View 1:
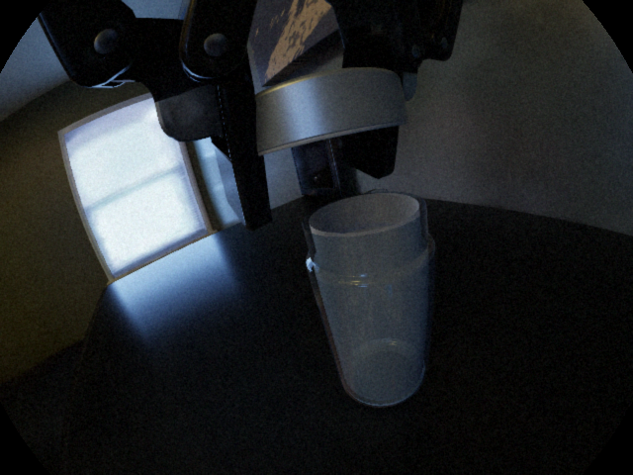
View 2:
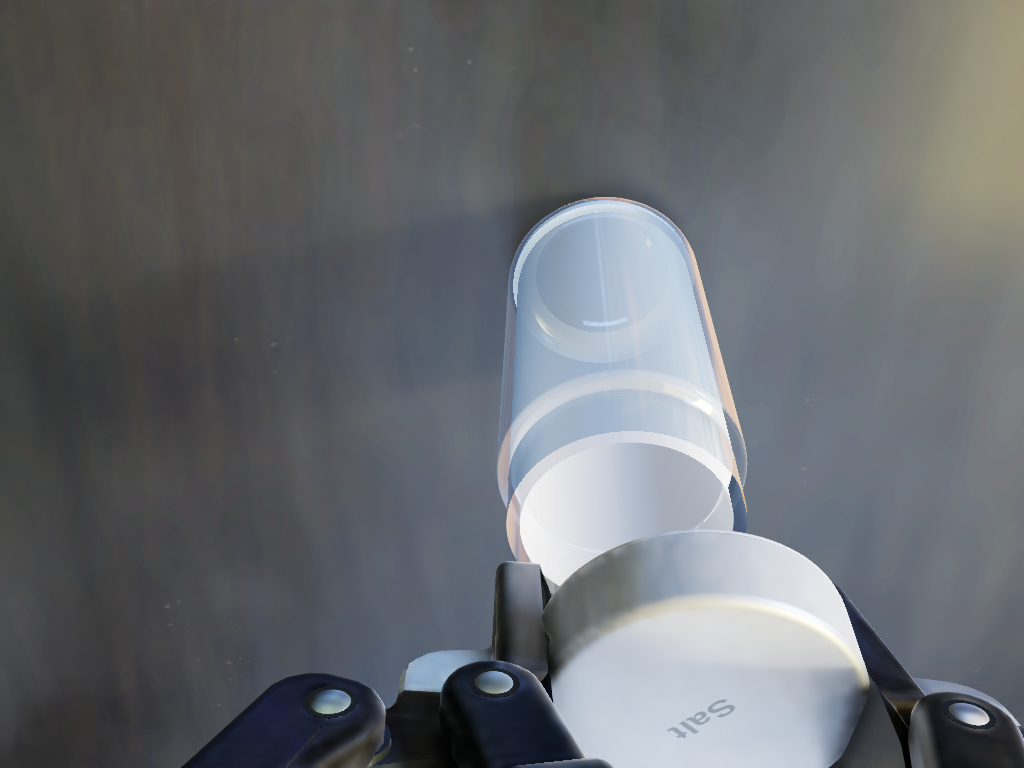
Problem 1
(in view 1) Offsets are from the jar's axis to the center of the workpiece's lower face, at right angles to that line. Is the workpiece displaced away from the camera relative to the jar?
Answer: No

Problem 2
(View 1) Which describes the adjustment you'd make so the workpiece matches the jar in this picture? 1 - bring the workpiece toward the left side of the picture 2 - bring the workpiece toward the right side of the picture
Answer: 2

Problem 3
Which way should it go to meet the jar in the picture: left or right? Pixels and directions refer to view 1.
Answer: Right
